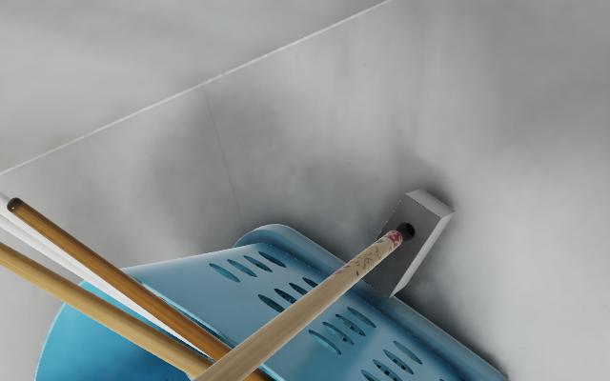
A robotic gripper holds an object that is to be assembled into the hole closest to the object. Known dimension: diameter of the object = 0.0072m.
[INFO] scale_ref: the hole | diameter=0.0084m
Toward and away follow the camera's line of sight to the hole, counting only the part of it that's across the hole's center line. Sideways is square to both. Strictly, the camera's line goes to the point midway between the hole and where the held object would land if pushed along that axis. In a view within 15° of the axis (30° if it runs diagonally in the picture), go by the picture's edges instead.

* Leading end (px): (394, 238)
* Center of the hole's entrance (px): (405, 231)
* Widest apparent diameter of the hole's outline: 19 px
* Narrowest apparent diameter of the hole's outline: 18 px
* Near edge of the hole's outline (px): (413, 227)
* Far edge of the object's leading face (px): (387, 241)
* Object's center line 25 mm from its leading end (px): (378, 250)
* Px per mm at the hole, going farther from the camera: 2.1
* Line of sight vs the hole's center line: 18 degrees
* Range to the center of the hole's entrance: 30.4 cm
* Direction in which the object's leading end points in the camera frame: [0.38, -0.14, 0.92]
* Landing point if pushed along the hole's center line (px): (402, 234)
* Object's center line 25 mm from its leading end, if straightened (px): (376, 247)
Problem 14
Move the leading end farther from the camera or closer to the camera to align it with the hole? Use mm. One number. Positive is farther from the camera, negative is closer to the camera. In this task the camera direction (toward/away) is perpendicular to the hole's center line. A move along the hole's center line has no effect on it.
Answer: -1.7
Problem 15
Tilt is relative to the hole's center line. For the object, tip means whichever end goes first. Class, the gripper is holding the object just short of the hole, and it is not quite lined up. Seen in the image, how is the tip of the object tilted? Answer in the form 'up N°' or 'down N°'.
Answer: up 4°
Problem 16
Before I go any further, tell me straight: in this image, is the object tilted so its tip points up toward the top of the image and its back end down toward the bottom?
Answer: Yes
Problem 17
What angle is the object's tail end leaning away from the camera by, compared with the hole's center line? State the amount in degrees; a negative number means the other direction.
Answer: 0
